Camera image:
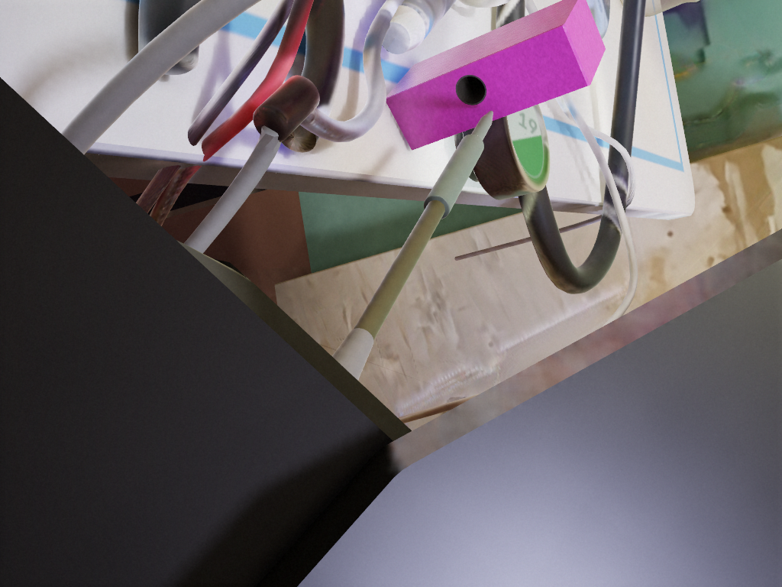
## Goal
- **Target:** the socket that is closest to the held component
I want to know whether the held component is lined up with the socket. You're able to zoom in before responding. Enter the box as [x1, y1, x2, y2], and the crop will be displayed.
[450, 40, 570, 160]
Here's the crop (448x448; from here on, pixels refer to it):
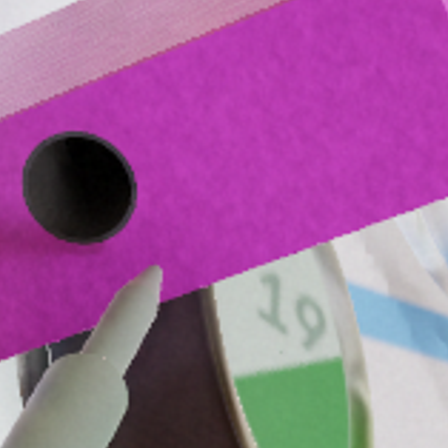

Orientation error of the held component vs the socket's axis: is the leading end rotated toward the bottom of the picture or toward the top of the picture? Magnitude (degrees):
Down, 3°

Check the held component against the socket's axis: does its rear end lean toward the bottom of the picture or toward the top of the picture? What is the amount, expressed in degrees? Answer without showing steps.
Up, 3°

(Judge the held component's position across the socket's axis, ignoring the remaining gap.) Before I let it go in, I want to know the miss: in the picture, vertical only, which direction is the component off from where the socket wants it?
Down
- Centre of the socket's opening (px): (79, 188)
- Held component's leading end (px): (154, 271)
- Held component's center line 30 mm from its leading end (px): (76, 407)
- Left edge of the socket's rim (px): (27, 180)
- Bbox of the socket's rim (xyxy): [27, 136, 131, 238]
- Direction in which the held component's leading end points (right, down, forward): [0.31, -0.54, 0.78]
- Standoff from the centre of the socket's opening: 6 mm
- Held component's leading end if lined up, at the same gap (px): (60, 216)
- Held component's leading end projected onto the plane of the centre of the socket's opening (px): (172, 242)
